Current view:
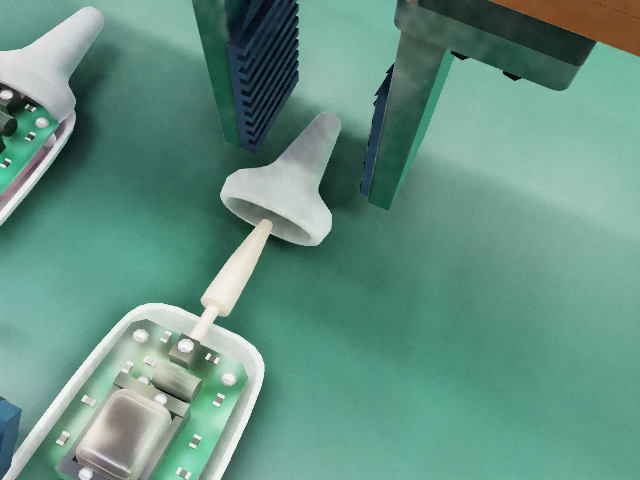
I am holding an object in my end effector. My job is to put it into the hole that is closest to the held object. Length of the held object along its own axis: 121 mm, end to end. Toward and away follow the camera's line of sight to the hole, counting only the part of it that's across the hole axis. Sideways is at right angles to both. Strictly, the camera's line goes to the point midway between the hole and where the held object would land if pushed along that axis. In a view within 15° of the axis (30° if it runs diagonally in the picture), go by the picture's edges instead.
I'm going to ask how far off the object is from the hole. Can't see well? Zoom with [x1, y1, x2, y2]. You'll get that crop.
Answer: [200, 160, 380, 340]
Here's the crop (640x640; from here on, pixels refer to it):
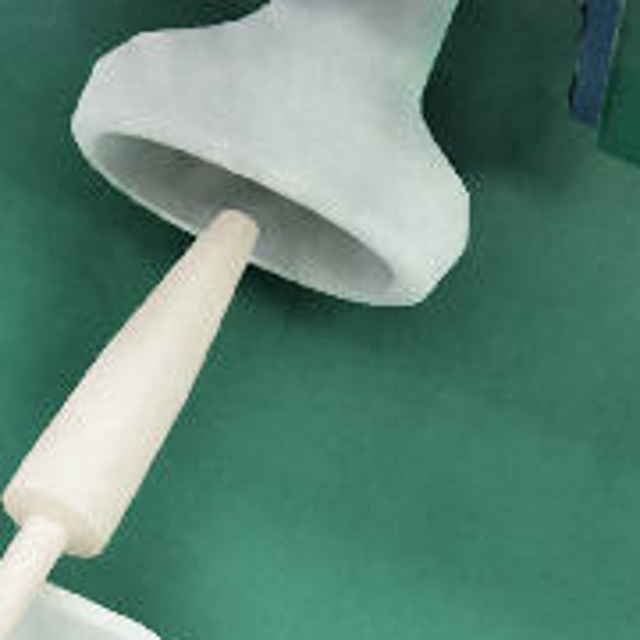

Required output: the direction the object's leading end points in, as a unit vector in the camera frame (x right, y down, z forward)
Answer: [0.41, -0.73, 0.55]

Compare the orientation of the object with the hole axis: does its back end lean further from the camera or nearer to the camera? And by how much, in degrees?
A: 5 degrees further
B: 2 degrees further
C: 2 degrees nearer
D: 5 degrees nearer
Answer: D

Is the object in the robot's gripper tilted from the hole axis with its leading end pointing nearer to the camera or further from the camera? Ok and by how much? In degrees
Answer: further, 5 degrees

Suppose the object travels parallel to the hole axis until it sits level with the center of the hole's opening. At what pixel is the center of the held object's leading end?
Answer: (249, 208)

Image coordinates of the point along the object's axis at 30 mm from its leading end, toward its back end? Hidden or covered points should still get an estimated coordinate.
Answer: (5, 597)

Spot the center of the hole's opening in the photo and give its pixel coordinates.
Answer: (244, 213)

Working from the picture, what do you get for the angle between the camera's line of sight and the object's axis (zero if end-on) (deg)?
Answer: 58 degrees

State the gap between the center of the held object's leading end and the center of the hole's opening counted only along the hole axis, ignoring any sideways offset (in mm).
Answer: 1.4 mm

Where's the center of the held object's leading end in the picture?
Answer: (239, 224)
